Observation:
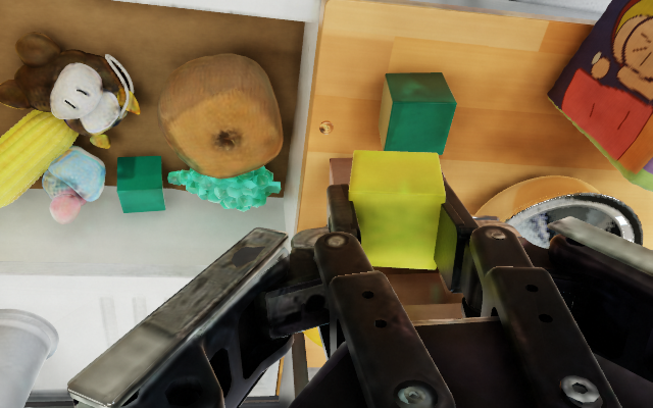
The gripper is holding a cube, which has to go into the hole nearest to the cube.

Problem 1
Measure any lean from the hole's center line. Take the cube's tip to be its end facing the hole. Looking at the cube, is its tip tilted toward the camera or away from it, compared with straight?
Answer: toward

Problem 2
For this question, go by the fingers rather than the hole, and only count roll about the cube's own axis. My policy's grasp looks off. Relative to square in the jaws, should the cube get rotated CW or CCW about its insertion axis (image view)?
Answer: CCW

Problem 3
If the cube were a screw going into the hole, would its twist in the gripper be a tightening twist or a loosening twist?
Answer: It would be a tightening twist of 9 degrees.

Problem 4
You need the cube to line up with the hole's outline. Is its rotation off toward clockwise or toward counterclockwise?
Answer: It's off toward clockwise.

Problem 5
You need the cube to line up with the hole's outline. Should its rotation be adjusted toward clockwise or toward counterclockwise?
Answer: It should be adjusted toward counterclockwise.

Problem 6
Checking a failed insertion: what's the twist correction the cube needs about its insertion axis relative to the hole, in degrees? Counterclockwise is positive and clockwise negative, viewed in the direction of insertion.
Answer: 9°

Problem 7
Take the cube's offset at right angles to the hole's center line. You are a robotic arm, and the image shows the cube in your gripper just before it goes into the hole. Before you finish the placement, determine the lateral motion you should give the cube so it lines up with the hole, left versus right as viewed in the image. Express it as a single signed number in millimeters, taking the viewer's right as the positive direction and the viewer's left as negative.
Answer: +8.0 mm

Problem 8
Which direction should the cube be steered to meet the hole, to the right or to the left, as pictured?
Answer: It should be steered to the right.
